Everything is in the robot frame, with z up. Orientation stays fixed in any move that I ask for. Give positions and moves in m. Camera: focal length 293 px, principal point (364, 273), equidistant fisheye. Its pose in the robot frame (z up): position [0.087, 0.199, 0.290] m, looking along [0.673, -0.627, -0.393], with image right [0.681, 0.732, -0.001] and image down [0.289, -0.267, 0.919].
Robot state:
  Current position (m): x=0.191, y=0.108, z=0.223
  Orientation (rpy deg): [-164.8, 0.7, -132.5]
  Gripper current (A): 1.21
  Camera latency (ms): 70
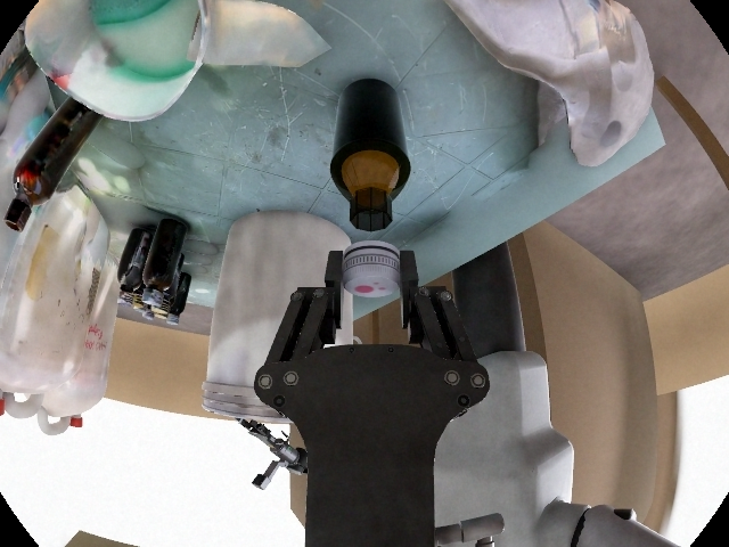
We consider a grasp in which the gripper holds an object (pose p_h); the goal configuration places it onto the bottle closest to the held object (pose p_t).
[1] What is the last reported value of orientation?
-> [-164.8, 0.7, -132.5]
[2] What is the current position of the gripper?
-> x=0.191, y=0.108, z=0.223
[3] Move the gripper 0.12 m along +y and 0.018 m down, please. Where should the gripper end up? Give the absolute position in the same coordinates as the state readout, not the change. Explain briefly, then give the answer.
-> Now at x=0.191, y=0.108, z=0.223
Move by x=0.000, y=0.120, z=-0.018
x: 0.191 + 0.000 = 0.191
y: 0.108 + 0.120 = 0.228
z: 0.223 - 0.018 = 0.205
=> x=0.191, y=0.228, z=0.205
